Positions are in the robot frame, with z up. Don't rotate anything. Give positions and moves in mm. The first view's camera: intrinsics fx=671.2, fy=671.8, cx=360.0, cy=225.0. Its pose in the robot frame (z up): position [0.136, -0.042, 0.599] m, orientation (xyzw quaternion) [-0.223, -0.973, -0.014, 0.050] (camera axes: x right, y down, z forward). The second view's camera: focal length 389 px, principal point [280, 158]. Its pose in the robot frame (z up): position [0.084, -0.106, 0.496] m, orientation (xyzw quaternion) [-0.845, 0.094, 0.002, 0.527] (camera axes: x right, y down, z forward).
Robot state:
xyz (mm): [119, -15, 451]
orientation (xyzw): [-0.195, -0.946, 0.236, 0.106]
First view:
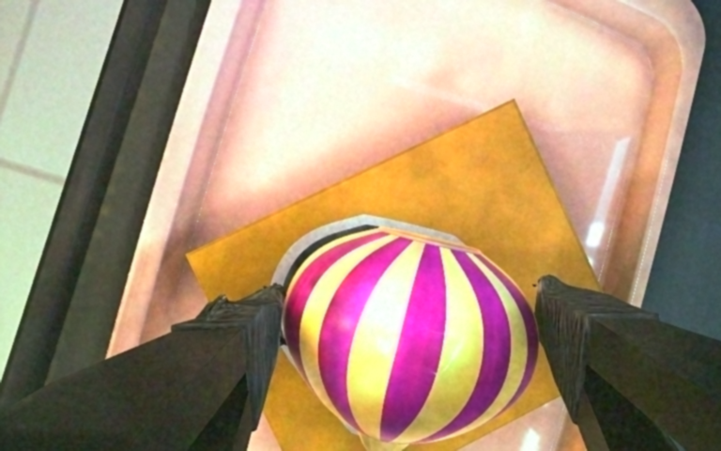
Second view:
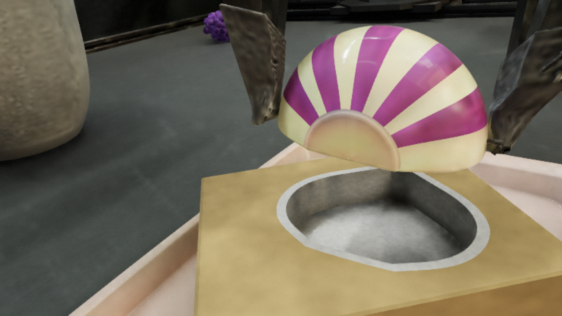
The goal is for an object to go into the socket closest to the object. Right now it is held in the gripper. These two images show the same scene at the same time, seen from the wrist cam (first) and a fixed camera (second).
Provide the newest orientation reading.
[-0.195, -0.946, 0.236, 0.106]
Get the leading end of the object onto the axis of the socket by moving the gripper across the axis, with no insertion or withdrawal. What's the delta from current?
[0, 0, 0]
